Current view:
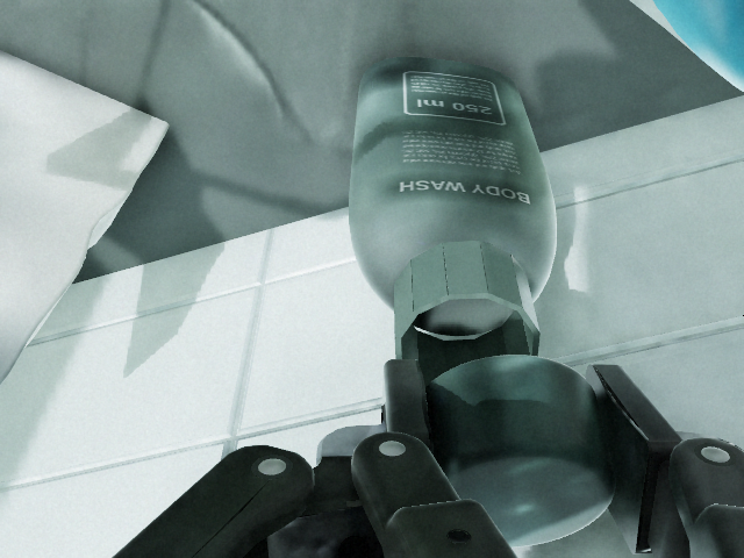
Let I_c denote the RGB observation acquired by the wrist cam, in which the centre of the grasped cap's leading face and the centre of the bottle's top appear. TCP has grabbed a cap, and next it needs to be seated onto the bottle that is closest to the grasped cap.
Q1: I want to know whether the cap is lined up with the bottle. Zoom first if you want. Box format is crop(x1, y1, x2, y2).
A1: crop(310, 228, 640, 558)
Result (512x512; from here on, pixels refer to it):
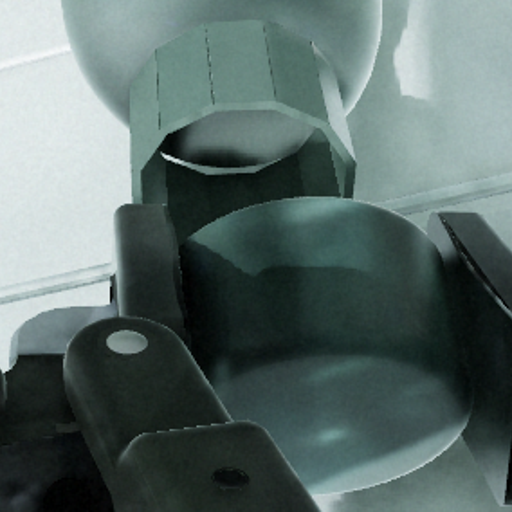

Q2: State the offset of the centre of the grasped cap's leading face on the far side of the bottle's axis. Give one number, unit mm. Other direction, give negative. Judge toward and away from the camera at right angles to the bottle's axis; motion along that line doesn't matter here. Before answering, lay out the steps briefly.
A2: Leading end at [298, 276], bottle at [242, 188]
Gap along the axis ≈ 15.6 mm
Pushed straight on, it lands at [285, 197]
Its miss has a component of 14.6 px away from the camera
Scale that way ≈ 5.03 px/mm
Offset = 14.6 / 5.03 = 2.9 mm
Answer: 2.9

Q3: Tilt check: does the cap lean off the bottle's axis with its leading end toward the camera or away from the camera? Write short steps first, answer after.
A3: Leading end at [298, 276]
20 mm back along its center line: [319, 405]
If it were straight, that would be at [320, 396]
The difference has a component of 9.2 px away from the camera
At about 5.09 px/mm, that's 9.2 / 5.09 = 1.8 mm
Its back end leans asin(1.8 / 20) = 5° that way, so its leading end points toward the camera
Answer: toward

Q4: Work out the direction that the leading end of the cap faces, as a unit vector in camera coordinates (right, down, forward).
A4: [0.00, -0.68, 0.74]

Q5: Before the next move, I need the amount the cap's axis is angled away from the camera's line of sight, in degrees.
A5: 53°

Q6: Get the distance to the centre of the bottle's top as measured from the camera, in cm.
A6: 17.5 cm

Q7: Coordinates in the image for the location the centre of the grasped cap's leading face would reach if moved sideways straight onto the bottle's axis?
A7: [253, 267]
